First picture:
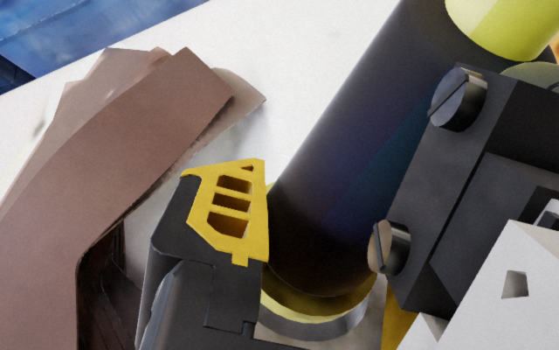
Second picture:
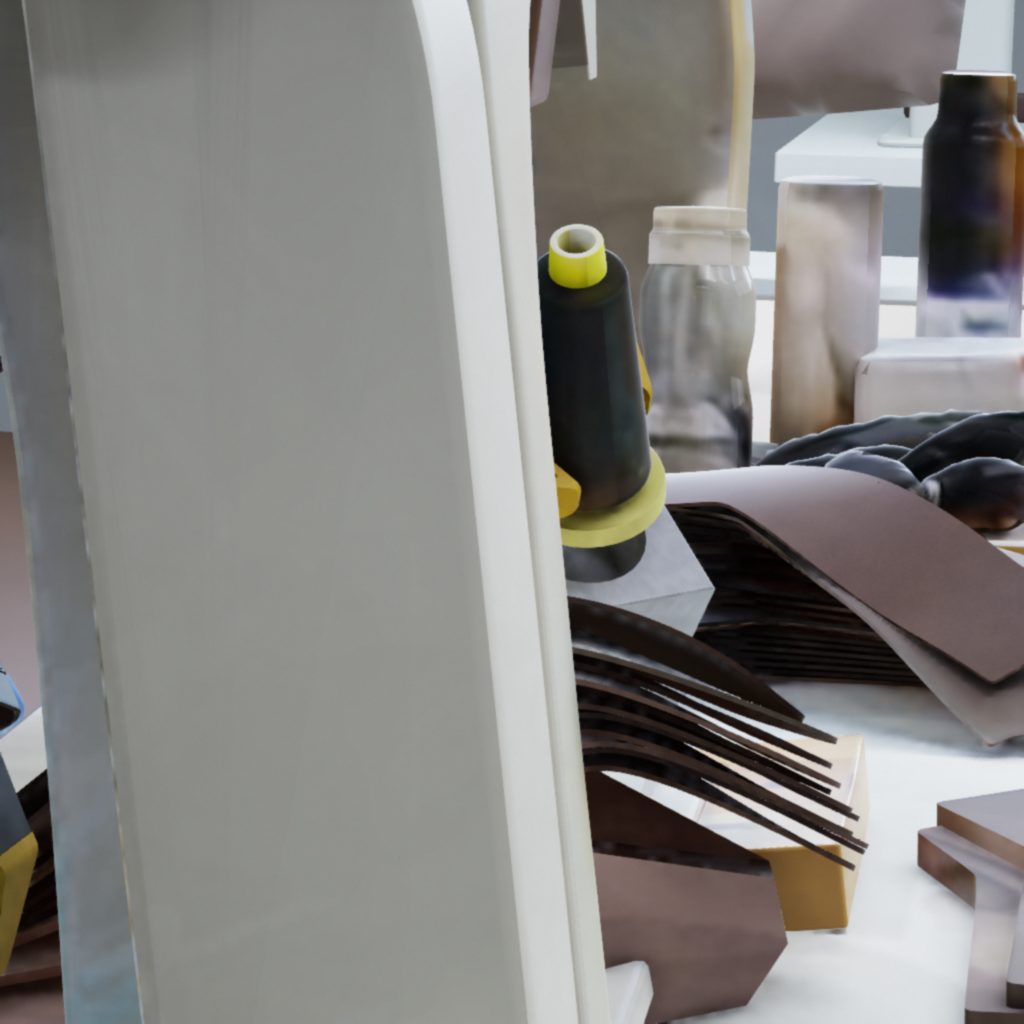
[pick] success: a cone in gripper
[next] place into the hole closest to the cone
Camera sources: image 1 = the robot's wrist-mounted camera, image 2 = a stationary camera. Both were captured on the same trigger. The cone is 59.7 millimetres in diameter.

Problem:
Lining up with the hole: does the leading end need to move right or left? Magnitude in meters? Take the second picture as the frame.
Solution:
Left, 0.0016 m
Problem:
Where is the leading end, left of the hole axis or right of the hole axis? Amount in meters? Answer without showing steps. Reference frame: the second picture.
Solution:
Right, 0.0016 m
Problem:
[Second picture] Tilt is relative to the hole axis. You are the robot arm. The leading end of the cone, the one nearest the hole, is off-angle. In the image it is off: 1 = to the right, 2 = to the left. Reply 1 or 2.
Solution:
1
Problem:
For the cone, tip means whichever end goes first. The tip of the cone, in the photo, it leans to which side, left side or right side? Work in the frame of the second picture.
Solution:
right
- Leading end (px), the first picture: [304, 249]
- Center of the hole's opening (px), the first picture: [301, 277]
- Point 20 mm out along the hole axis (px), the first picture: [312, 246]
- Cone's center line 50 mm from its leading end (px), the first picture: [356, 187]
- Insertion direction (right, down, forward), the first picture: [-0.21, 0.78, 0.59]
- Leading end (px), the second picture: [589, 494]
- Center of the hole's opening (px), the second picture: [572, 524]
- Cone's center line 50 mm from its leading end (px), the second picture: [584, 398]
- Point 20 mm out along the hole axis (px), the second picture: [586, 490]
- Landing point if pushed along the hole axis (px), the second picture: [577, 522]
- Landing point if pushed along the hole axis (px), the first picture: [295, 274]
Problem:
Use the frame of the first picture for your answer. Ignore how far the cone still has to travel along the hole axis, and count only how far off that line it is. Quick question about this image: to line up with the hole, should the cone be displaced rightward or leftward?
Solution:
It should be displaced rightward.
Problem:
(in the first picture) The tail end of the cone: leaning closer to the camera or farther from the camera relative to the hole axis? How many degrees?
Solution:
Closer, 16 degrees
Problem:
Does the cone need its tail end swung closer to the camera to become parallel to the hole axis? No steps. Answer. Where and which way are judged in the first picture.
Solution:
No
